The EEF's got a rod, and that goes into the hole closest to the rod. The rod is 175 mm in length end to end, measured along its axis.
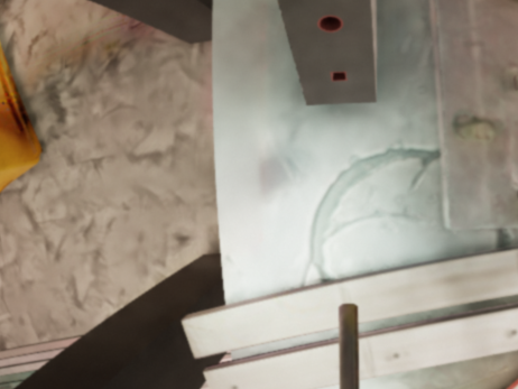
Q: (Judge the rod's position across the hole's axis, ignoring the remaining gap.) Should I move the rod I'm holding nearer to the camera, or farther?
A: I should move it nearer.
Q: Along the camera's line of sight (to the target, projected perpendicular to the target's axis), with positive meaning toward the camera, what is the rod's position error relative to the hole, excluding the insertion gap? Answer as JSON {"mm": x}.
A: {"mm": -2.9}
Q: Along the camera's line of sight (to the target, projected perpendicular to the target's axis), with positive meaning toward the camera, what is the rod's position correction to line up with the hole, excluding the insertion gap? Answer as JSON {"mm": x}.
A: {"mm": 2.9}
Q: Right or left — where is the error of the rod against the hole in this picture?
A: Right
